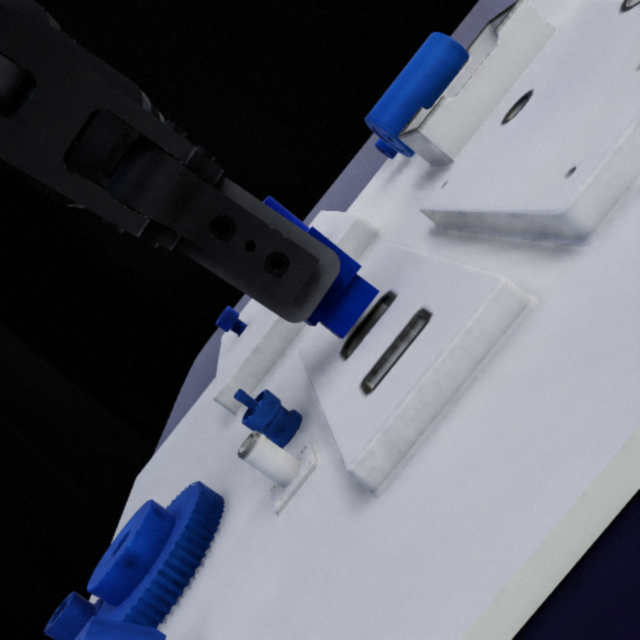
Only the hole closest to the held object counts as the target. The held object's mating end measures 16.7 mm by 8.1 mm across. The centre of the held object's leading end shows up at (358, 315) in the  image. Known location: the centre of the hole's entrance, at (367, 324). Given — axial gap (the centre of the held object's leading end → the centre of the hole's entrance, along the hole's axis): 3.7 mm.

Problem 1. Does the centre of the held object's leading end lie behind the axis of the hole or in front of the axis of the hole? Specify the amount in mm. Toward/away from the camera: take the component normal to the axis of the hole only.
In front, 0.7 mm

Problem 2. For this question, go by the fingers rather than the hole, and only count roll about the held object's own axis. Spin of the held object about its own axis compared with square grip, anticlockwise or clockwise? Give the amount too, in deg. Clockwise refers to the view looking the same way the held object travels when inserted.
Anticlockwise, 8.6°

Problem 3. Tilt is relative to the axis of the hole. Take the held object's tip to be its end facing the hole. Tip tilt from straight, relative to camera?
4.1° toward the camera.

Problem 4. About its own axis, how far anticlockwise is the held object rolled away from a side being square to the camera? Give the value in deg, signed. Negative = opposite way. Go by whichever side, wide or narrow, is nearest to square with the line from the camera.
8.5

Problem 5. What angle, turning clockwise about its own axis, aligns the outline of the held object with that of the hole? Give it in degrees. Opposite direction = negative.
9.3

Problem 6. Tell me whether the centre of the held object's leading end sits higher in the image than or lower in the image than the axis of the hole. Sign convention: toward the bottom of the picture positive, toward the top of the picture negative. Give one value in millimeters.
-0.5

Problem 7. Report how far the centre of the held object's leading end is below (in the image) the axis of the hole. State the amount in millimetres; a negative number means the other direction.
-0.5
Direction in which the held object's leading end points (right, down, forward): [0.78, 0.62, 0.11]
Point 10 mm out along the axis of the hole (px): (339, 302)
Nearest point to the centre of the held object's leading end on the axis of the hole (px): (357, 316)
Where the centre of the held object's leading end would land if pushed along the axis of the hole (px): (368, 323)
